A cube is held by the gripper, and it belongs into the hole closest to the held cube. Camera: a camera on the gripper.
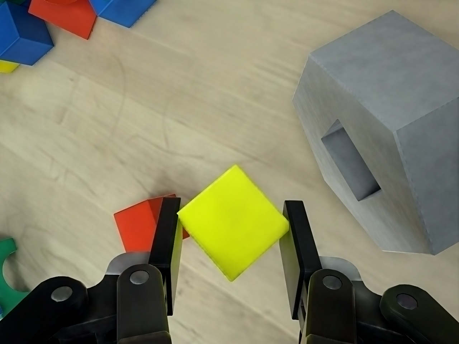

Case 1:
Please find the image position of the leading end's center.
(259, 201)

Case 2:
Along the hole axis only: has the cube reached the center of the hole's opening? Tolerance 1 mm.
no

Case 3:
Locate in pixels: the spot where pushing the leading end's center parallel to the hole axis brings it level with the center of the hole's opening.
(343, 156)

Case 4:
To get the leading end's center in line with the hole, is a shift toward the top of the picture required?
no

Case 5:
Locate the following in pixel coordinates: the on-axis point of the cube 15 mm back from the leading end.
(230, 226)

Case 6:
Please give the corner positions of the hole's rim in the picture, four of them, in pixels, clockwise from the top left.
(337, 118), (384, 193), (358, 201), (320, 139)

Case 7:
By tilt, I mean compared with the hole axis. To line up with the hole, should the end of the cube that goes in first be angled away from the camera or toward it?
toward

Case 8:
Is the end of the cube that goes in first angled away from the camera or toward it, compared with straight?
away

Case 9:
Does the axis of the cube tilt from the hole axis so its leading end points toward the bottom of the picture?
no

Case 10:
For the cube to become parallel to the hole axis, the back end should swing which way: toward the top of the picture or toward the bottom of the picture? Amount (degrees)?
12.5° up

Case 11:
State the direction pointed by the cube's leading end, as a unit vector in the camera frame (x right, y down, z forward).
[0.75, -0.63, 0.19]

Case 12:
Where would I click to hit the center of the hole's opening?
(348, 163)

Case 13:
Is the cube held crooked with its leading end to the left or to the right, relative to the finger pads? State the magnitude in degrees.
47.5° right

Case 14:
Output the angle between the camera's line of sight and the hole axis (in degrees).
71.2

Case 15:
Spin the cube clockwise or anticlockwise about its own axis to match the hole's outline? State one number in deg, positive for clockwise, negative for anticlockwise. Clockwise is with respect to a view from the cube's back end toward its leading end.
2.1

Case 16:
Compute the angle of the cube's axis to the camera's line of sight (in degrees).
78.7
